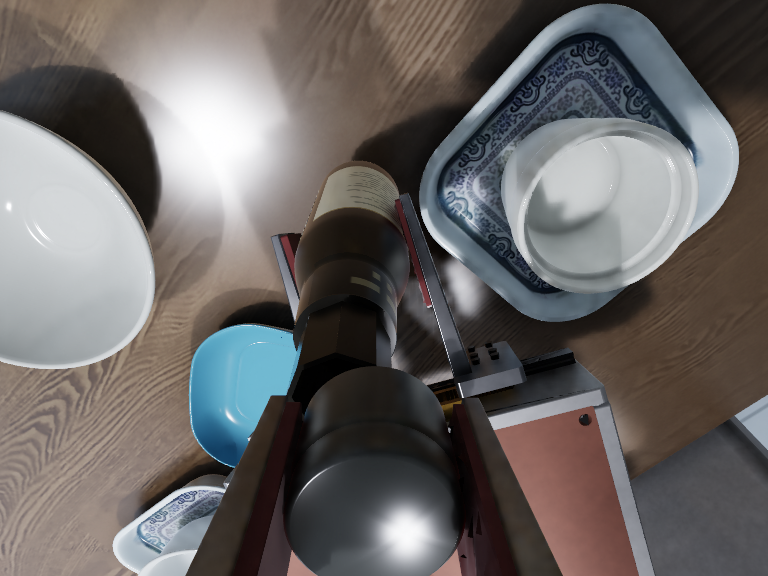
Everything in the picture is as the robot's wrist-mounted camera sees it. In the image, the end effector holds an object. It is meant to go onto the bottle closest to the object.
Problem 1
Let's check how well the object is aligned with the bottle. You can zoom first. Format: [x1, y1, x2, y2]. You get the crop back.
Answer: [210, 256, 530, 576]
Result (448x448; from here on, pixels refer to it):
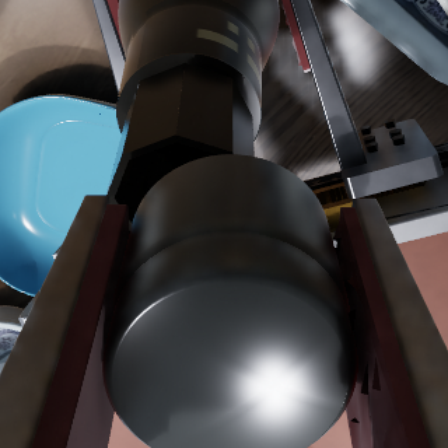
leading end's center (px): [230, 244]
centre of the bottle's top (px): [181, 196]
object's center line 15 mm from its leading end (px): [230, 310]
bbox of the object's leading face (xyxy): [130, 154, 329, 327]
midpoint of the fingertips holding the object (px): [230, 262]
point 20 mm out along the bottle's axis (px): [171, 289]
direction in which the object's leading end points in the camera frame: [-0.02, -0.29, 0.96]
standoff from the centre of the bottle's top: 11.7 mm
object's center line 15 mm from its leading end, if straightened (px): [230, 327]
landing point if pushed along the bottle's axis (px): [230, 194]
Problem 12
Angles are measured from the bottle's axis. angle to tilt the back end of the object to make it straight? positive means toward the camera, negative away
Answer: -11°
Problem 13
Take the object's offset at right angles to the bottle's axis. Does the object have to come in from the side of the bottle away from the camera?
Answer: No
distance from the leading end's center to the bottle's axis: 8.5 mm
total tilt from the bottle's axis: 11°
